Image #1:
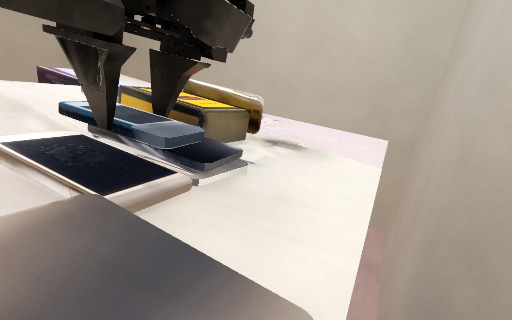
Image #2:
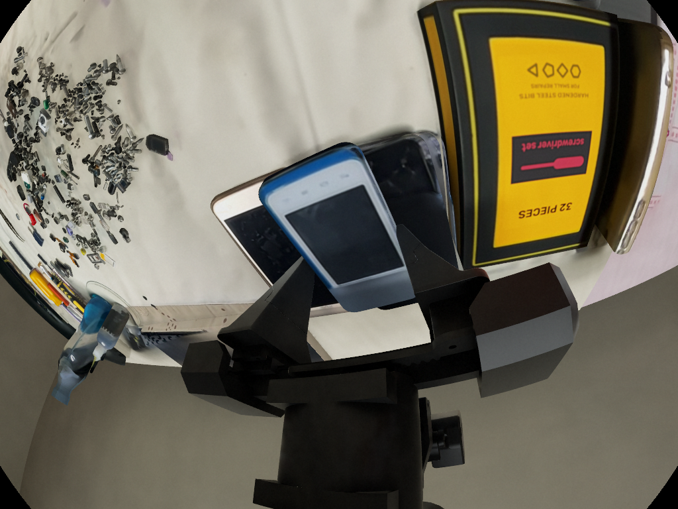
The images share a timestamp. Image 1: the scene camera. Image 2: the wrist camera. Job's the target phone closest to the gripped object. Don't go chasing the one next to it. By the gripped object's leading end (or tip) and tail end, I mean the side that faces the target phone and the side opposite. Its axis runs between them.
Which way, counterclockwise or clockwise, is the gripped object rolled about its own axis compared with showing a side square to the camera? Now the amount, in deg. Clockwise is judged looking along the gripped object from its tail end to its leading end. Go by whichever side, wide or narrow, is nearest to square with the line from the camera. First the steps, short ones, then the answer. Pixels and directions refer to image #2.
Across its leading end, its midline runs from (310, 253) to (396, 225)
Square to the camera, that would run from (303, 238) to (398, 242)
So it's rolled about 26° counterclockwise
So: 26° counterclockwise
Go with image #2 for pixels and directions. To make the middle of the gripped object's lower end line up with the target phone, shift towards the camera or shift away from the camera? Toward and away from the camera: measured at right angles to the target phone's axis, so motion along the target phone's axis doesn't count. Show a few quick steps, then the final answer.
Image #2: leading end at (351, 240), target phone at (397, 246)
Image #1: leading end at (132, 127), target phone at (167, 135)
Let g be the gap along the axis, d the offset away from image #2's camera, and s the offset to the right in image #2
s ≈ -30.7 mm
In image #2 it looks -7.5 mm out along the axis: 0.67 g + 0.74 d + 0.09 s = -7.5
In image #1 it looks 4.2 mm out along the axis: 0.97 g - 0.21 d + 0.14 s = 4.2
Solving: g = 6.2 mm, d = -12.0 mm
So: away
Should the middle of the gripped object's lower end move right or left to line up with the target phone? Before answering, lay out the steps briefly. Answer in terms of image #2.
Leading end at (351, 240), target phone at (397, 246)
Gap along the axis ≈ 6.1 mm
Pushed straight on, it lands at (351, 234)
Its miss has a component of 45.7 px left
Scale that way ≈ 1.49 px/mm
Offset = 45.7 / 1.49 = 30.7 mm
So: right
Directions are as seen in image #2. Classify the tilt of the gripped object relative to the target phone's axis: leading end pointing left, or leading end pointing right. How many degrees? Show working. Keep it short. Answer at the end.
Leading end at (351, 240)
10 mm back along its center line: (350, 250)
If it were straight, that would be at (350, 250)
The difference has a component of 0.1 px right
At about 1.62 px/mm, that's 0.1 / 1.62 = 0.1 mm
Its tail end leans asin(0.1 / 10) = 1° that way, so its leading end points left
So: 1° left
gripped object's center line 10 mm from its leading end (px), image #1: (133, 116)
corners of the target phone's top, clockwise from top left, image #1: (82, 122), (142, 117), (246, 148), (206, 163)
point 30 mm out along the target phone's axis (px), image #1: (171, 106)
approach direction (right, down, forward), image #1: [-0.19, 0.94, 0.28]
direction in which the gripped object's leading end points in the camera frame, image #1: [-0.20, 0.94, 0.28]
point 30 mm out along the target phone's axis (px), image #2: (401, 278)
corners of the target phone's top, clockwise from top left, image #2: (297, 180), (424, 133), (463, 292), (378, 312)
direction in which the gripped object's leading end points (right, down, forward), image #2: [0.06, -0.69, 0.72]
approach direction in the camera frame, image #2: [0.07, -0.68, 0.73]
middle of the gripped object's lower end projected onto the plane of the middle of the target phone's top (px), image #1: (132, 133)
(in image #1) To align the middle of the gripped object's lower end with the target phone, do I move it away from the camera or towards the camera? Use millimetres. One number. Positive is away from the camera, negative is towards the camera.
5.1
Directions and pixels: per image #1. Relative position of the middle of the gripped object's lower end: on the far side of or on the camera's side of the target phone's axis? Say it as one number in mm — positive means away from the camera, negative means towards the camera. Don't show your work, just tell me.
-5.1
